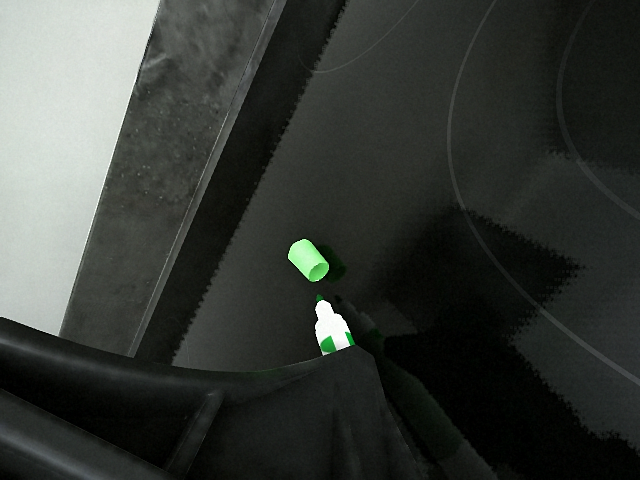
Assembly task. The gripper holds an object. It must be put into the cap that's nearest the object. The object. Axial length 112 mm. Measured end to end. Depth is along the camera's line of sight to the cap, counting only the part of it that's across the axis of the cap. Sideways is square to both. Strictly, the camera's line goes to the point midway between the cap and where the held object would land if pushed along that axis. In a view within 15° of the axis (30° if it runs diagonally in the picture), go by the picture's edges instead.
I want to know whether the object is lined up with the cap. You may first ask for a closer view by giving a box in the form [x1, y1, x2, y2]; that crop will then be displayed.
[290, 240, 410, 360]
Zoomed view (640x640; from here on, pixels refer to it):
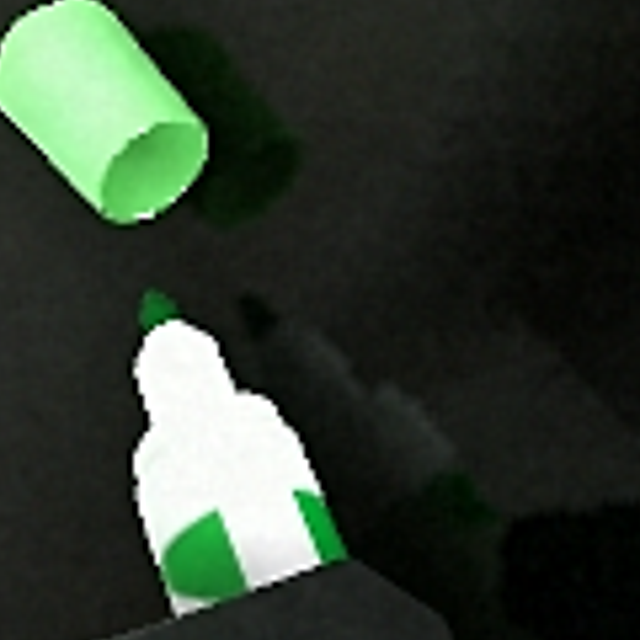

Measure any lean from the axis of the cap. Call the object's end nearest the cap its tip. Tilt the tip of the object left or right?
Left

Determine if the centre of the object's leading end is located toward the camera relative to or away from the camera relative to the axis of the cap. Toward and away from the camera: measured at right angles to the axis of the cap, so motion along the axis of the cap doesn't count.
away

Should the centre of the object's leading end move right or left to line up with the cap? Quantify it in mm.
right, 9.3 mm

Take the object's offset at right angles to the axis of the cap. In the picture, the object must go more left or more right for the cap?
More right

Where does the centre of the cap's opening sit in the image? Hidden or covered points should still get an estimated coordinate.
[153, 170]

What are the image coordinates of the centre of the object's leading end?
[150, 293]

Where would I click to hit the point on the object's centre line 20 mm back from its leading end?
[208, 446]

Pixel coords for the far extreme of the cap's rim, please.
[174, 197]

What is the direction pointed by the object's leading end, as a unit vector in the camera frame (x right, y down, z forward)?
[-0.30, -0.63, 0.72]

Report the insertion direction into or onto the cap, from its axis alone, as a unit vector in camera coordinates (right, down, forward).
[-0.55, -0.53, 0.65]

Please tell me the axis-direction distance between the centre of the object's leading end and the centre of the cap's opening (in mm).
8.3 mm

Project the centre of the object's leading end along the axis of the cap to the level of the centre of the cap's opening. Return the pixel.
[113, 246]

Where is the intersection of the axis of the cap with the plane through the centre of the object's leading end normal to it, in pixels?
[193, 215]

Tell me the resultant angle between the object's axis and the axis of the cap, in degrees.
16°
